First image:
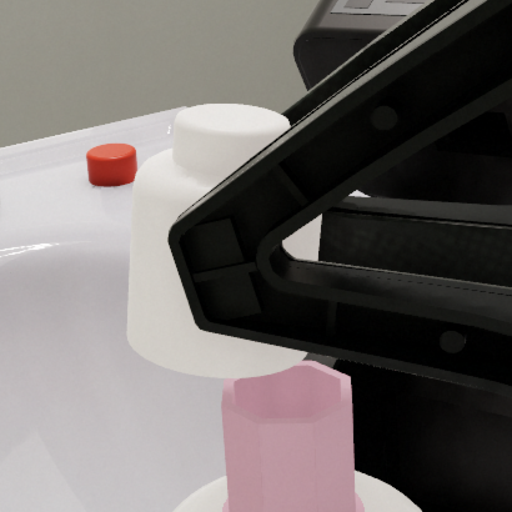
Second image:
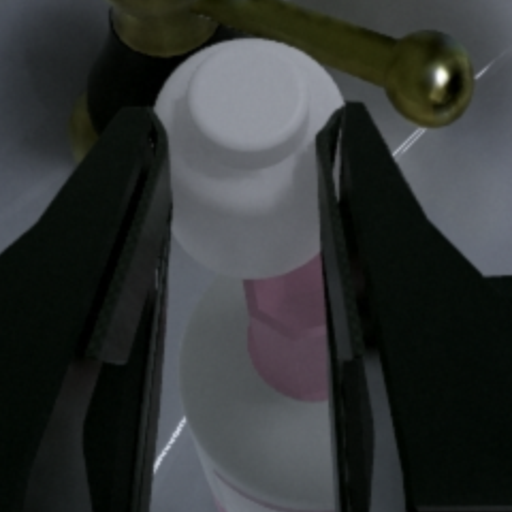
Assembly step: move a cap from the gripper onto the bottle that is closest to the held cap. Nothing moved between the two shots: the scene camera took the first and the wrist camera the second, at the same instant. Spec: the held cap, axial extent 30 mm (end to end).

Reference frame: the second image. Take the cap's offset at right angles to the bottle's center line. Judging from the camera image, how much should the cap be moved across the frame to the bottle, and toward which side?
5.0 mm toward the right
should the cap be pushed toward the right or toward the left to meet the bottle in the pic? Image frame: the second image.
toward the right
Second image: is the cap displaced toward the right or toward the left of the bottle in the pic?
toward the left
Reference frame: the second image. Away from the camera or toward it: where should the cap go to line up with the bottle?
Toward it
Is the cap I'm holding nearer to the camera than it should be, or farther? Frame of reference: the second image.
It's farther than it should be.
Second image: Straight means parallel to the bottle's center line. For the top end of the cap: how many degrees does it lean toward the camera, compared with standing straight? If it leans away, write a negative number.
+7°
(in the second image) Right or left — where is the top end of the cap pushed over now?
It is pushed over to the right.
